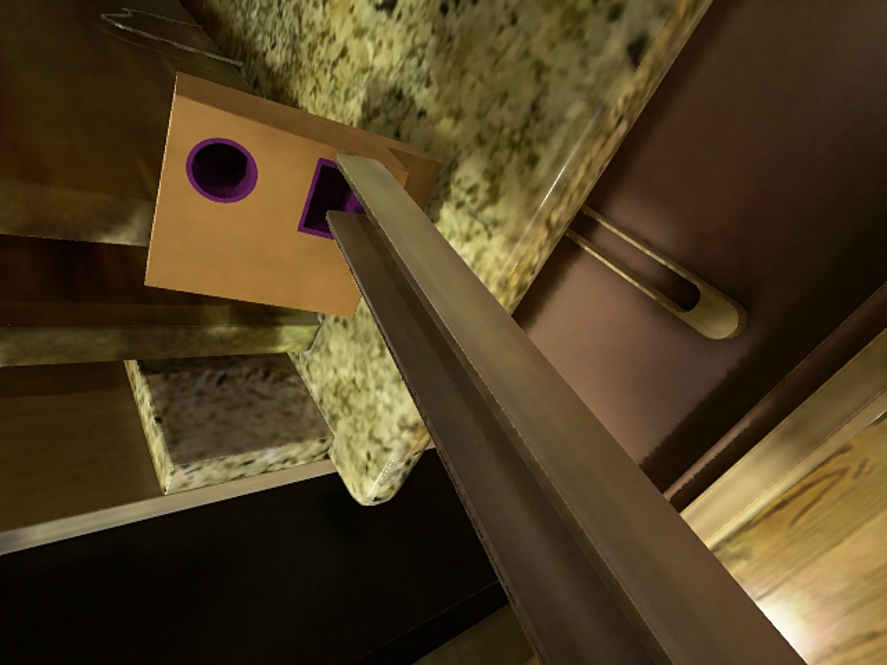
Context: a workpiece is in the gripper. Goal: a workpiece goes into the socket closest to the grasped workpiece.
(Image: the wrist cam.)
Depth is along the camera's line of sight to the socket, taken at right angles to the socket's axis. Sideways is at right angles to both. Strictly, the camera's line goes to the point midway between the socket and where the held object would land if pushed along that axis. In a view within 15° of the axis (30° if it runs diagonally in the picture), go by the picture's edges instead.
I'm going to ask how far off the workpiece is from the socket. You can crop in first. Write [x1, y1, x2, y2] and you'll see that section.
[230, 50, 460, 280]
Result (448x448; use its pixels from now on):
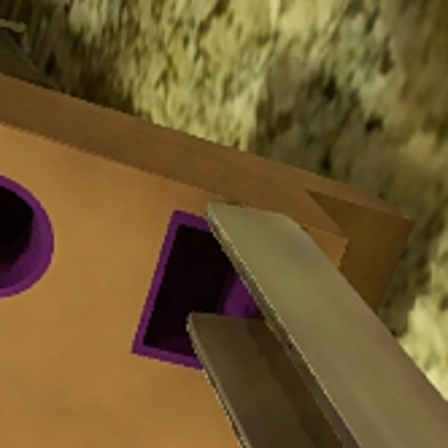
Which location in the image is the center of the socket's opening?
[207, 298]
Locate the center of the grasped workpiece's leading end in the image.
[235, 269]
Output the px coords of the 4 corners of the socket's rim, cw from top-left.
[179, 222], [273, 252], [232, 367], [141, 345]
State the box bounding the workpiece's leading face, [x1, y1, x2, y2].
[185, 199, 287, 332]
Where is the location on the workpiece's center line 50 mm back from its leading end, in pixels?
[309, 383]
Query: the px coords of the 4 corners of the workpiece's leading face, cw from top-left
[204, 199], [287, 214], [263, 332], [185, 323]
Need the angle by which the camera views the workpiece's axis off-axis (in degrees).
24.3°
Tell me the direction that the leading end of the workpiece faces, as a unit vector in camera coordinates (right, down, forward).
[-0.37, -0.58, 0.73]
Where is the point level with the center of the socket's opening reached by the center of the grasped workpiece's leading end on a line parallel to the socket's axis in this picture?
[231, 261]
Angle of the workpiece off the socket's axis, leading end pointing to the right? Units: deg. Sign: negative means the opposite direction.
-0.3
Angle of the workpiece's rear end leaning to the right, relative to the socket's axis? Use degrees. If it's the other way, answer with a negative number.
+0.3
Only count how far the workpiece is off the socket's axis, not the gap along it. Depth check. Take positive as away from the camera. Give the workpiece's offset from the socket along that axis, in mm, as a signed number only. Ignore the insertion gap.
-4.4
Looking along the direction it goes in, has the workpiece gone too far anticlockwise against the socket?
Yes
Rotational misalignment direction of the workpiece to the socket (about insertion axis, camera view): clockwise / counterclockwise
counterclockwise
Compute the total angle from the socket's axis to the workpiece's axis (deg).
0.3°
